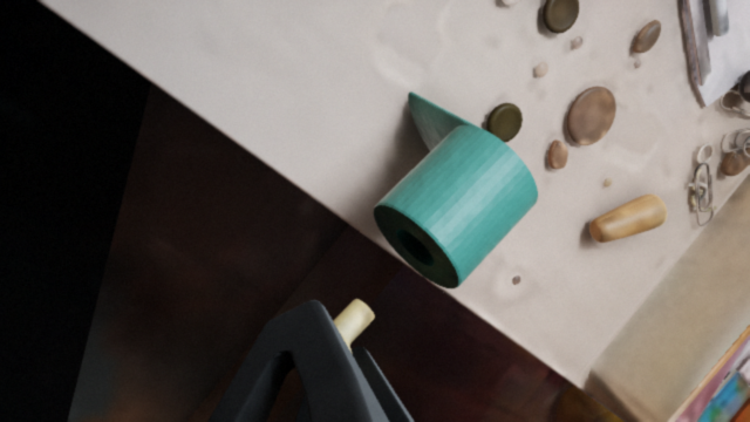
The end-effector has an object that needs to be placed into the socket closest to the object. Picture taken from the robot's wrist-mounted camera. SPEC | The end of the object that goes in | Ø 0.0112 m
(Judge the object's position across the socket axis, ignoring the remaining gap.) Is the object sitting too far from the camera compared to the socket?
Yes
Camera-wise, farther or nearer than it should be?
Farther
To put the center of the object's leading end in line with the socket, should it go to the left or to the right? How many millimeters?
Left, 1.5 mm
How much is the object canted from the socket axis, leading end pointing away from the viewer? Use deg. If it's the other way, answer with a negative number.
1
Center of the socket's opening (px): [414, 247]
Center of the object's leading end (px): [366, 307]
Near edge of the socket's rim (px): [420, 241]
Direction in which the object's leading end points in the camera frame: [0.68, -0.66, 0.33]
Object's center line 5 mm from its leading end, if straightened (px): [351, 322]
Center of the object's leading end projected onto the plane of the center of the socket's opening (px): [416, 255]
